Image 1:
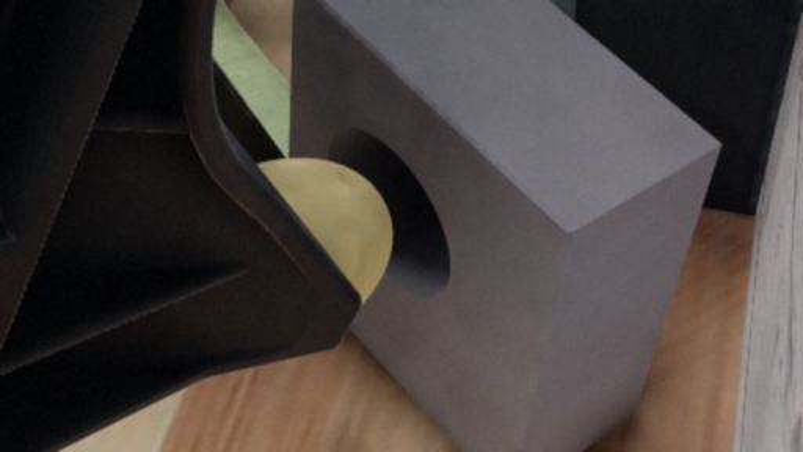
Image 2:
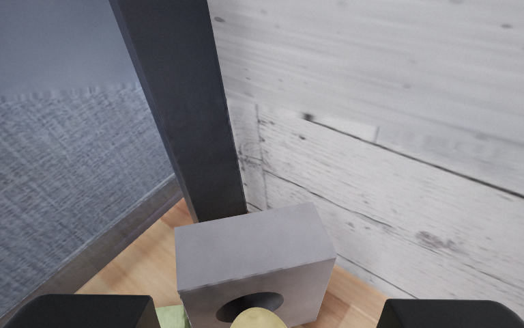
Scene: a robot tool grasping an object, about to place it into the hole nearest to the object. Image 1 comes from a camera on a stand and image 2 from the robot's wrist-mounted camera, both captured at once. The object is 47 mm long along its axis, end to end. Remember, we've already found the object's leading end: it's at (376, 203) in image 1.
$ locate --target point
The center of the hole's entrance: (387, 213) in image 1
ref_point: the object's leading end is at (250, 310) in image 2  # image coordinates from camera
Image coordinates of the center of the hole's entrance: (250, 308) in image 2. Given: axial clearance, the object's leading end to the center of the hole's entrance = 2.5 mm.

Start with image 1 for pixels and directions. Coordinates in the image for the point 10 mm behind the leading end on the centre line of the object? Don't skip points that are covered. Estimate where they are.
(332, 225)
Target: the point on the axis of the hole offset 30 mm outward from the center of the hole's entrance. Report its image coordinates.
(251, 286)
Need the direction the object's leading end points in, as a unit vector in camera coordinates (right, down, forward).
[0.77, -0.40, 0.49]
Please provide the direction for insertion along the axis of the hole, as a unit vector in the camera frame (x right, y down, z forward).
[0.78, -0.43, 0.45]
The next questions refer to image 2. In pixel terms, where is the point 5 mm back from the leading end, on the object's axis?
(253, 320)
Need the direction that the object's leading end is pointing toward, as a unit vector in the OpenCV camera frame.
[-0.24, -0.63, 0.74]
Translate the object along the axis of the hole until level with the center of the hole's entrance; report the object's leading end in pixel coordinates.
(249, 305)
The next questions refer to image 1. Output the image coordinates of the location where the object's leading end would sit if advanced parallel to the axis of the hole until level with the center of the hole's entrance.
(387, 197)
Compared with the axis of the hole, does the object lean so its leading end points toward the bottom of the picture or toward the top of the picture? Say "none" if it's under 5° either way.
none
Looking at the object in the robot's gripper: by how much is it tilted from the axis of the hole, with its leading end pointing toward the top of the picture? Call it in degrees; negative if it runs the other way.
-1
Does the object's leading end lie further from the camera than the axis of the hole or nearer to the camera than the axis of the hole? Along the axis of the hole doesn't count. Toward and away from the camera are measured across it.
nearer
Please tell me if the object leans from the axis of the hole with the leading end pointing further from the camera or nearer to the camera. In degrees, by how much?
3° further
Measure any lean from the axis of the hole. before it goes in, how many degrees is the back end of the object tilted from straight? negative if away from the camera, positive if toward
+3°
